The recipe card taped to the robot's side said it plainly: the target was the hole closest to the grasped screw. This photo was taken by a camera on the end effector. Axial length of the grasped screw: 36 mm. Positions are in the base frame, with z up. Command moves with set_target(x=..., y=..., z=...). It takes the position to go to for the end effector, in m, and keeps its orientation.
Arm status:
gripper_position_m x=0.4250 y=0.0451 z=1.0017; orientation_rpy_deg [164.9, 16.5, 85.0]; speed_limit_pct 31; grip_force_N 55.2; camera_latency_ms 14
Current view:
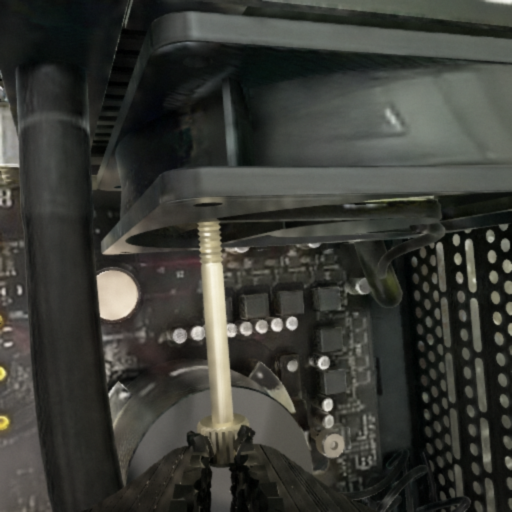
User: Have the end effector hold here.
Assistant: set_target(x=0.4250, y=0.0451, z=1.0017)

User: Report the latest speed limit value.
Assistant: 31%
